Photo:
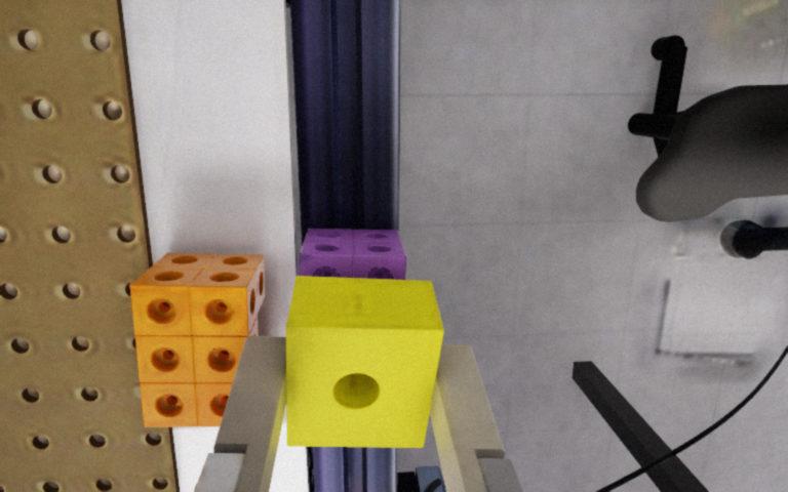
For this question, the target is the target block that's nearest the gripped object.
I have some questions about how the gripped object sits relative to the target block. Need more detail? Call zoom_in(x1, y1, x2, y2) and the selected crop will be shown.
zoom_in(180, 160, 460, 440)
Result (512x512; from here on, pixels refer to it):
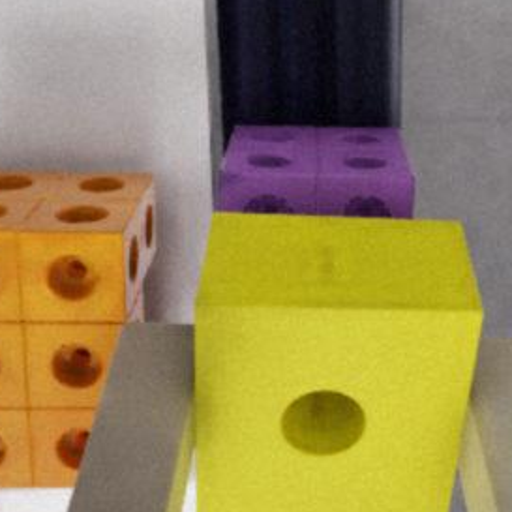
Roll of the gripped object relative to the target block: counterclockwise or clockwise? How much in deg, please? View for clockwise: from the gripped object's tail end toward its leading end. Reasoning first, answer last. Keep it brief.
Across its leading end, its midline runs from (212, 318) to (446, 326)
Matched to the target block, that would run from (212, 322) to (446, 322)
So it's rolled about 2° clockwise
Answer: 2° clockwise
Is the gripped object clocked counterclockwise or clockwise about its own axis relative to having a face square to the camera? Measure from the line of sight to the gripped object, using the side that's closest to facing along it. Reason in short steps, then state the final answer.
Across its leading end, its midline runs from (212, 318) to (446, 326)
Square to the camera, that would run from (212, 325) to (447, 319)
So it's rolled about 4° clockwise
Answer: Clockwise
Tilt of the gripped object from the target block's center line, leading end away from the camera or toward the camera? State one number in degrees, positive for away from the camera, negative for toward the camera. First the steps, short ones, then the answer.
If it were straight, the gripped object would be seen about 26° from end-on
It's seen about 37° from end-on
Its tail end leans 37 - 26 = 11° away from the camera, so its leading end points toward the camera
Answer: -11
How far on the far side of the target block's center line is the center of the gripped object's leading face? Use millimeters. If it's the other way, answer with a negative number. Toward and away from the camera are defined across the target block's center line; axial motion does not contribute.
0.2
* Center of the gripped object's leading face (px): (330, 322)
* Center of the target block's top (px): (315, 304)
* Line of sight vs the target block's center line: 25°
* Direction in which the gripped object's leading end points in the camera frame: [-0.07, -0.46, 0.88]
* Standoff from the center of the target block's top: 8.6 mm
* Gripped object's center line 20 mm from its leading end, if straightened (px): (332, 370)
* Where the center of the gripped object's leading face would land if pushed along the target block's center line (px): (329, 304)
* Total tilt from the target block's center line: 11°
